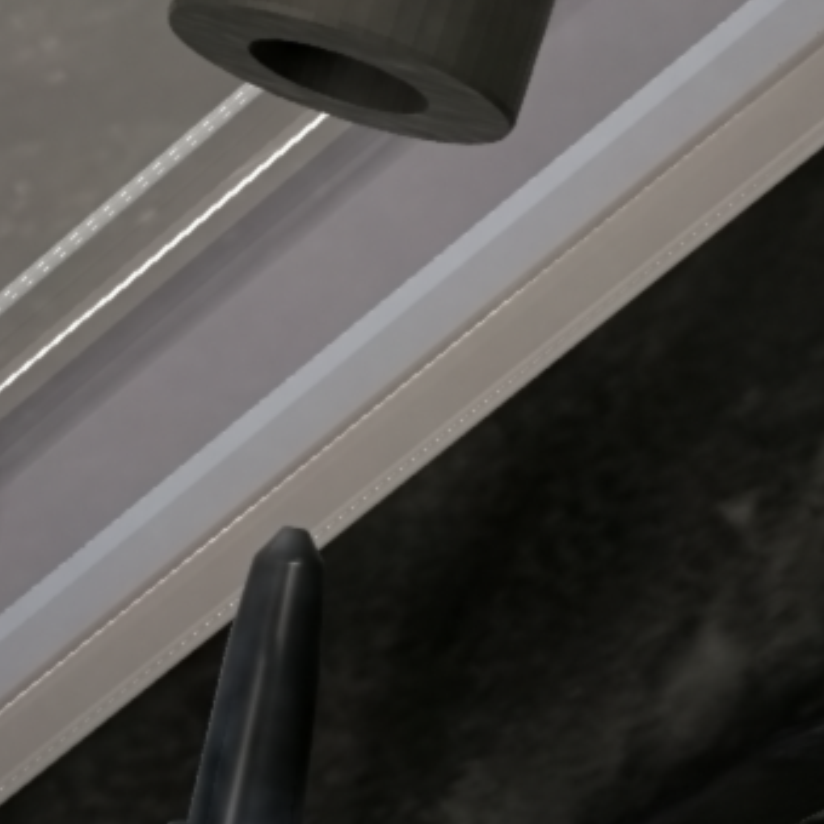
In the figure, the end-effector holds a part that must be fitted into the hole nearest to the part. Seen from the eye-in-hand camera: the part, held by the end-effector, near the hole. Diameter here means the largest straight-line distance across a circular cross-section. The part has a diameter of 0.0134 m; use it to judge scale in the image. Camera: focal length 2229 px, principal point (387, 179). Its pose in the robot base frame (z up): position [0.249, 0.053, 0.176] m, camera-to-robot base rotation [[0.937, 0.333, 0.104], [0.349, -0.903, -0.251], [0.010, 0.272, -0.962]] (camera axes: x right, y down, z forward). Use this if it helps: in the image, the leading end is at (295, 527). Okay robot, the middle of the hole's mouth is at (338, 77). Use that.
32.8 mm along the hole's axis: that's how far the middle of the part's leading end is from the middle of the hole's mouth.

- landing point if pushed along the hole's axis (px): (426, 129)
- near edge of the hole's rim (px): (343, 54)
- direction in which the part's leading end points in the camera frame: [0.16, -0.97, 0.20]
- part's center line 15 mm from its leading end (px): (261, 727)
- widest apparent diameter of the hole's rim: 191 px
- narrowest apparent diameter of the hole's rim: 45 px
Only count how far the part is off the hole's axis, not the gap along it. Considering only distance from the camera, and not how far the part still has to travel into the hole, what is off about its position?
It is too far from the camera
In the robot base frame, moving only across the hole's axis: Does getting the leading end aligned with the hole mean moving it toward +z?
yes
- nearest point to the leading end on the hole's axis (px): (197, 491)
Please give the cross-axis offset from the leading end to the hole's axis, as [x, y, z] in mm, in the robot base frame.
[-8.4, 2.9, 5.8]
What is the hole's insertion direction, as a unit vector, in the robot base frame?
[0.00, 0.90, -0.44]
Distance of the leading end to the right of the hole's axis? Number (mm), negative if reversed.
7.7
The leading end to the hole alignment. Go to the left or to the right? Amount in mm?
left, 7.7 mm
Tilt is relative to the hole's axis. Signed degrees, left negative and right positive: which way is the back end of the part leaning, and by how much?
+9°
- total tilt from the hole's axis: 9°
